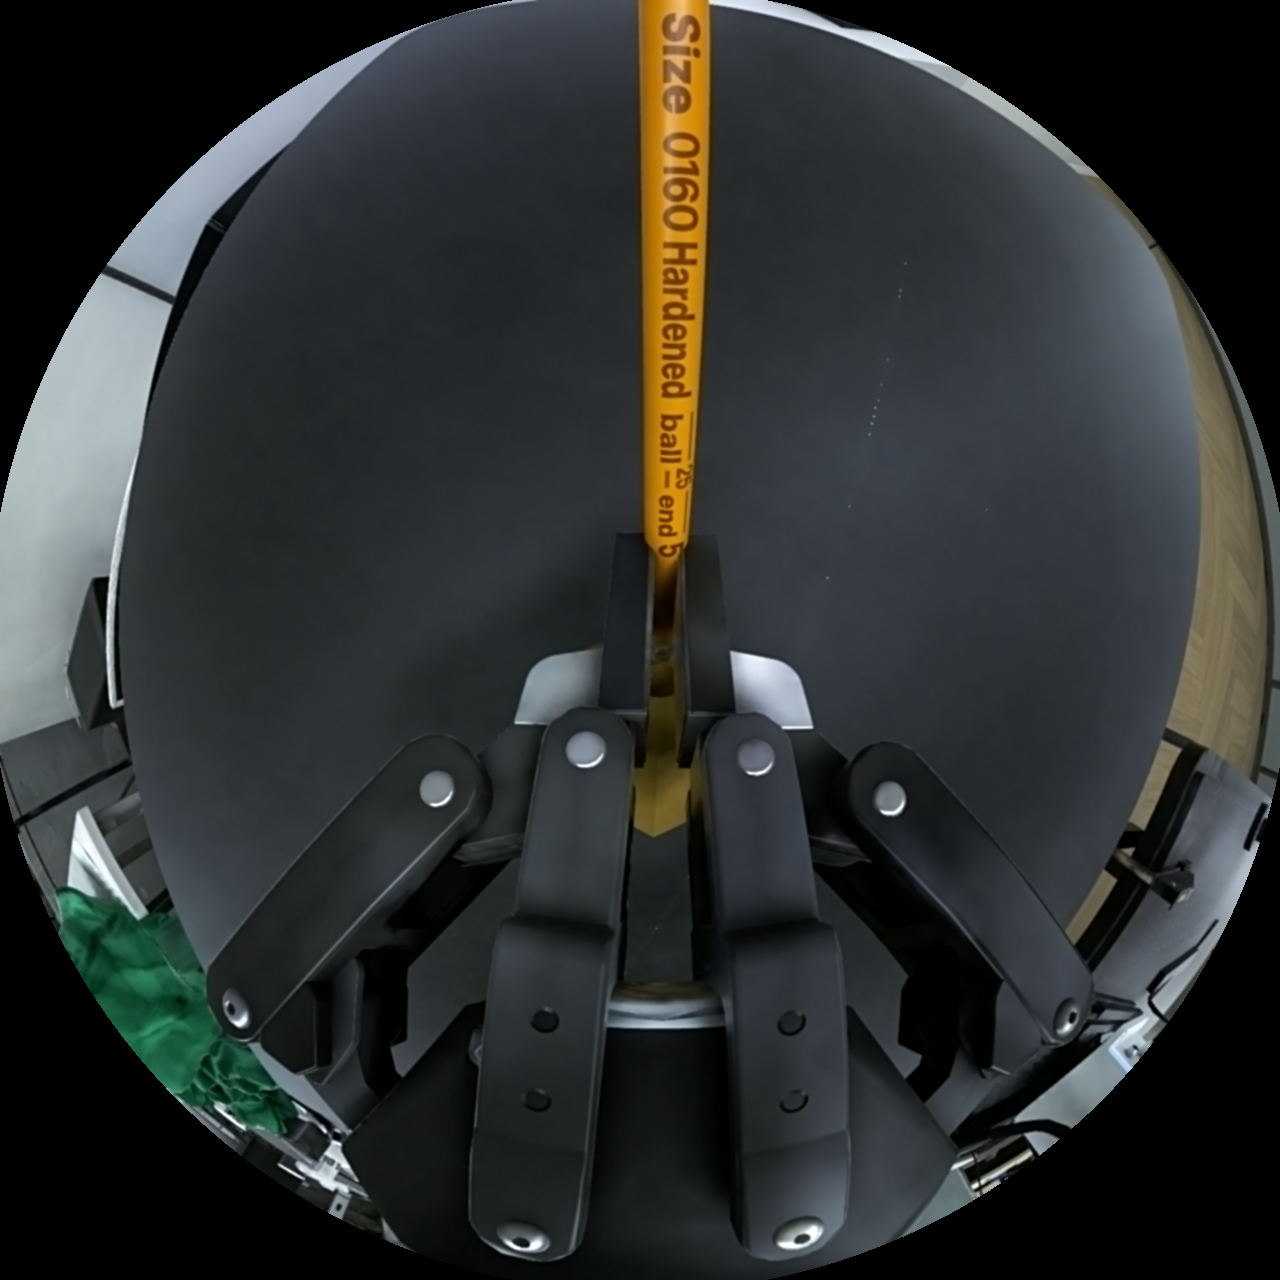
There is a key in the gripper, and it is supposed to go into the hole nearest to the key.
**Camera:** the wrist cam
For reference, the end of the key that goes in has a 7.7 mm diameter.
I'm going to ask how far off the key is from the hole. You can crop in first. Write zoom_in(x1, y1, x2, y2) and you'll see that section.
zoom_in(560, 540, 760, 740)
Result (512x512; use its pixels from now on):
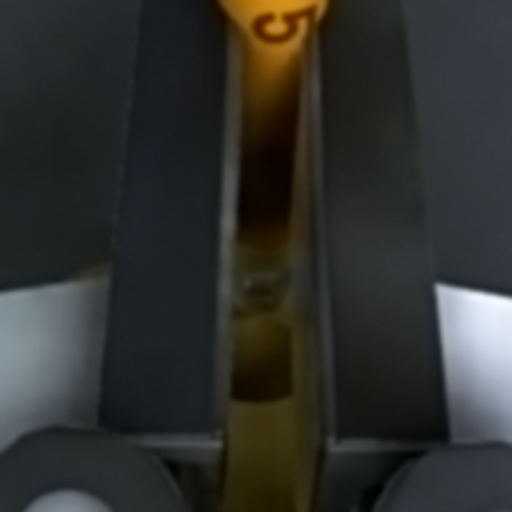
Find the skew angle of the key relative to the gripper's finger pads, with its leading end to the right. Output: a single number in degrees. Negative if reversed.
0
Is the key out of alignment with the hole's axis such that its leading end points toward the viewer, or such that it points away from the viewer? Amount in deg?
away, 14°
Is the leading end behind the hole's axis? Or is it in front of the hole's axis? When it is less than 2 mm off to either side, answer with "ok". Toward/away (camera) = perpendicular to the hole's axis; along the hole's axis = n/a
behind
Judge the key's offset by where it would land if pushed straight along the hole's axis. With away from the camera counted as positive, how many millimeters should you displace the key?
-6 mm
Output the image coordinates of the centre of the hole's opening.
(255, 359)
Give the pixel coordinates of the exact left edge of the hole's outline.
(193, 356)
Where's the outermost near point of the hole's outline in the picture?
(253, 403)
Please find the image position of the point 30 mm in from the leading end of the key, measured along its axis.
(268, 53)
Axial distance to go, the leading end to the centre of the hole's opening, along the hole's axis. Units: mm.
3 mm
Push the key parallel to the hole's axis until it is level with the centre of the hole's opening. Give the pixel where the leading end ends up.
(258, 313)
